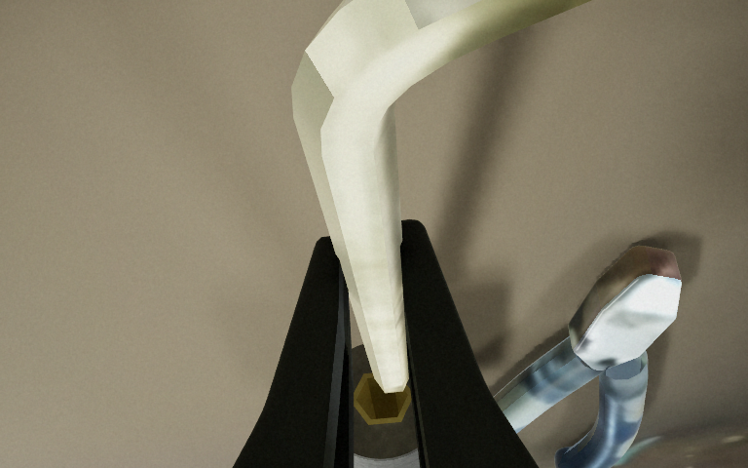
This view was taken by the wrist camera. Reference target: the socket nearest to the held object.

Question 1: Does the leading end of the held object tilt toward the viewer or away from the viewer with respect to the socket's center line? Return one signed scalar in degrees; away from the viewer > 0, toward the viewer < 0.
15.5
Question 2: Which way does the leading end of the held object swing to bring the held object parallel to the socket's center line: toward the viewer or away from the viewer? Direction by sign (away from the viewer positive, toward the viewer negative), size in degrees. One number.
-15.5
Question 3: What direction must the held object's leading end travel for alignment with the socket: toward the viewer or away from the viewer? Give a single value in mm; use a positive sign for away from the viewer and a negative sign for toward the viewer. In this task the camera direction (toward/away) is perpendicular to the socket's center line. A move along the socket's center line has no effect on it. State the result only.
-2.1
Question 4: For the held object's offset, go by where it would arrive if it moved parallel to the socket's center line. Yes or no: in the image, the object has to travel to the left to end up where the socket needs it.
Yes
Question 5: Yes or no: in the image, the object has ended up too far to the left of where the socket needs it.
No
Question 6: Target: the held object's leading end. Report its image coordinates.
(392, 376)
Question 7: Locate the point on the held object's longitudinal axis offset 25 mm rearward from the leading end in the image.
(389, 359)
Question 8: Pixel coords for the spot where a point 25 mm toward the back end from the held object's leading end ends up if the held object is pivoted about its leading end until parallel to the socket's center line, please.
(385, 332)
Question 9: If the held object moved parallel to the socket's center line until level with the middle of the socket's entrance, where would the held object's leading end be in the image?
(394, 387)
